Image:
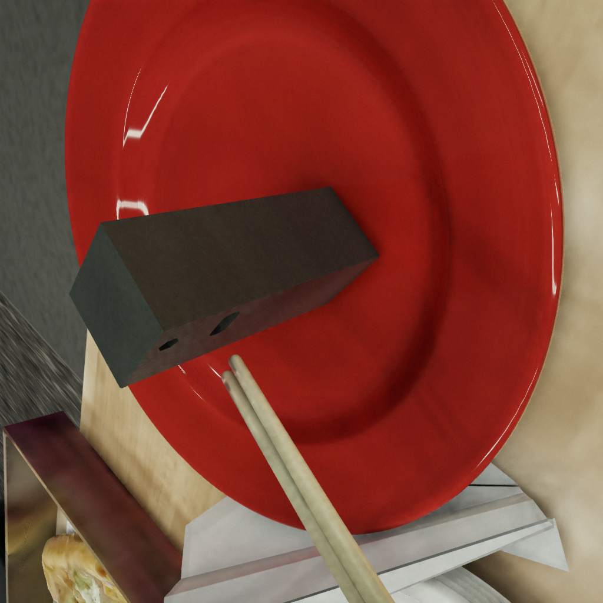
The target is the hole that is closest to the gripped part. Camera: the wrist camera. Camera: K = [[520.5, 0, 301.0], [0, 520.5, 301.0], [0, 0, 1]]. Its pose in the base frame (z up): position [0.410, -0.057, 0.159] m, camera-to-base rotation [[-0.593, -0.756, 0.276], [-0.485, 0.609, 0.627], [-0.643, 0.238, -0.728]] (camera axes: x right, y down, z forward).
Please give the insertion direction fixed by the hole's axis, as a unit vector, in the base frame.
[0.99, -0.11, 0.00]
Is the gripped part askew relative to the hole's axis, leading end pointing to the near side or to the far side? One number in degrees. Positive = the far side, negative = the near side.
20
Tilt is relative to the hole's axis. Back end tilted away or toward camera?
toward
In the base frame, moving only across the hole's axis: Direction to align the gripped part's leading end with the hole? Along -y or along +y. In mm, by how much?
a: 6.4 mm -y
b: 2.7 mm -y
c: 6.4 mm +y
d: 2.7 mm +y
b
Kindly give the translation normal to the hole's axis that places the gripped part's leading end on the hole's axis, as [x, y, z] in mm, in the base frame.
[-0.3, -2.7, -4.2]
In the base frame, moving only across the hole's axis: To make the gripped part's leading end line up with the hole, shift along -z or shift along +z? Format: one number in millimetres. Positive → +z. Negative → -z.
-4.2
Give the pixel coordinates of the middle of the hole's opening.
(224, 323)
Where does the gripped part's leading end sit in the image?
(229, 365)
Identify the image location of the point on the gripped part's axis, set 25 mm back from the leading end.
(272, 437)
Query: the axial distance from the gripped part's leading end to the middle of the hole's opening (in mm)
11.2 mm
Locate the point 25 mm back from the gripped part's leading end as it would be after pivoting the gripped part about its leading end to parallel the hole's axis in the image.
(275, 442)
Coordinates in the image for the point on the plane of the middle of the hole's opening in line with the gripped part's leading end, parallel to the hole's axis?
(209, 332)
